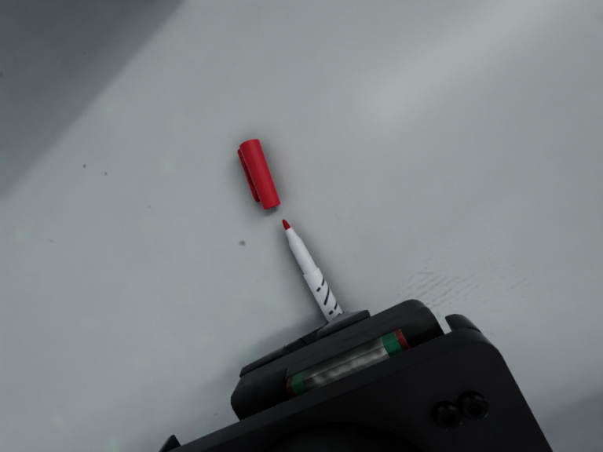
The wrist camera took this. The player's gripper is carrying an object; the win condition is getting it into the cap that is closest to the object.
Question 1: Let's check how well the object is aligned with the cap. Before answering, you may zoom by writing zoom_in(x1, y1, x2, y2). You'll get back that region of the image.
zoom_in(230, 180, 330, 280)
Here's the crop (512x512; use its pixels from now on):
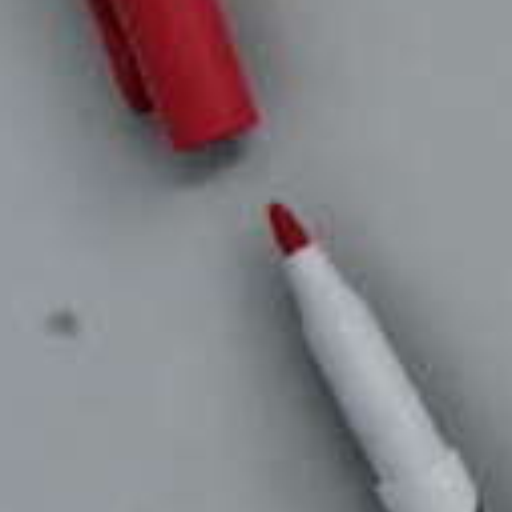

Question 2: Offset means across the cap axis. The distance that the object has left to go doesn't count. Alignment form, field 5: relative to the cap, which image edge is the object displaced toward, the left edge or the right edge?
Right edge

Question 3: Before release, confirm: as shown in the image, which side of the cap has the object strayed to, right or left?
Right

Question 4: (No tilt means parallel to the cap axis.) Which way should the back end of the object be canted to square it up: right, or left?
It should be canted left.
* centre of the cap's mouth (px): (217, 139)
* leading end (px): (272, 202)
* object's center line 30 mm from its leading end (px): (393, 427)
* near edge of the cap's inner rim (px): (216, 138)
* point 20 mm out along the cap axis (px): (276, 300)
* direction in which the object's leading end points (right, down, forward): [-0.47, -0.88, 0.05]
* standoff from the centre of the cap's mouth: 9.0 mm
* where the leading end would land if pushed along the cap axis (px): (245, 130)
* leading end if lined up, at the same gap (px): (244, 212)
